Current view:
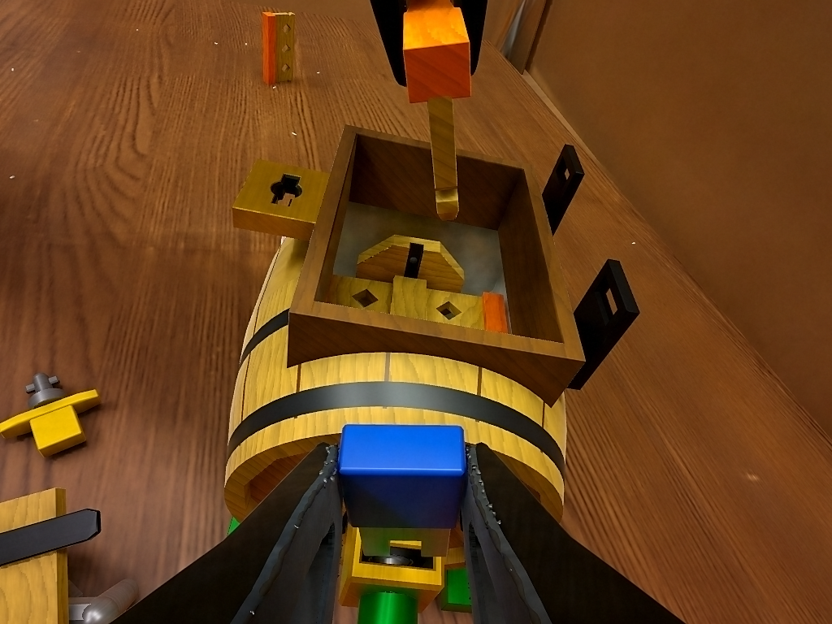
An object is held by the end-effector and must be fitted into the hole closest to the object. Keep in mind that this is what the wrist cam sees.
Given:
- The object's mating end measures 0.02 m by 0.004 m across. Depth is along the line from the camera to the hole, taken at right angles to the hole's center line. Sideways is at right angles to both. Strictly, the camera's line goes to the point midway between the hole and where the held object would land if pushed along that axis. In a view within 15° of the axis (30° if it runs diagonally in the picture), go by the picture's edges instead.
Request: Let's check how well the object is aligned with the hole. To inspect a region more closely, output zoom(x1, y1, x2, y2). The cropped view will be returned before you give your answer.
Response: zoom(270, 304, 590, 624)
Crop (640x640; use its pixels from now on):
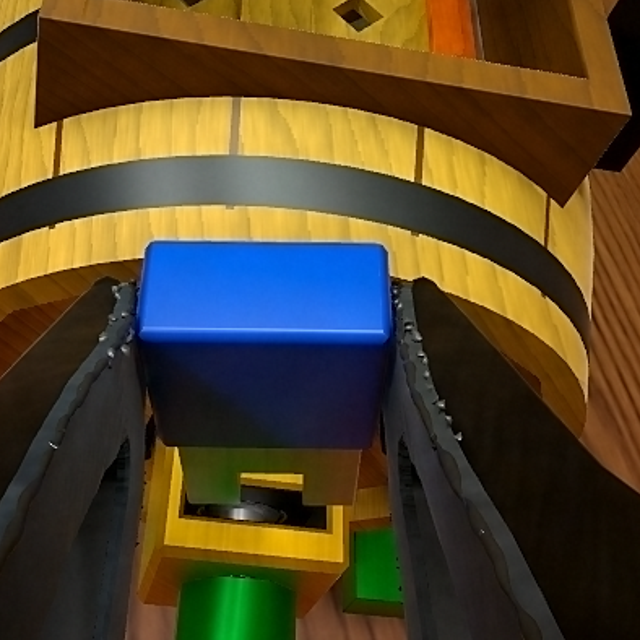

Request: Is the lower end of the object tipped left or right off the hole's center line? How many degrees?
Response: Right, 11°

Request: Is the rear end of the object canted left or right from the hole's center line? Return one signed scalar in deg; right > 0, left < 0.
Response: -11

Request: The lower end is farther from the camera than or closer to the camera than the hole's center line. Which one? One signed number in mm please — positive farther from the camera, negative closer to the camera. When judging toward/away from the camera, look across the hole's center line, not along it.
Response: -7

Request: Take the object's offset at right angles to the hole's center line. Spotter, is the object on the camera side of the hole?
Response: Yes
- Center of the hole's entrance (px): (257, 502)
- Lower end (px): (271, 496)
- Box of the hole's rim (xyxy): [182, 474, 328, 530]
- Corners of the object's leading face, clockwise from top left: (196, 482), (348, 484), (349, 510), (194, 508)
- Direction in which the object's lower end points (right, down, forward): [0.00, 0.71, 0.71]
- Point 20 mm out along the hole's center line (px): (285, 451)
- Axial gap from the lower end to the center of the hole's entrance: 23 mm
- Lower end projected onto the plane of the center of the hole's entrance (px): (239, 552)
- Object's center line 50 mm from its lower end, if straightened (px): (381, 305)
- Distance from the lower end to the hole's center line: 7 mm
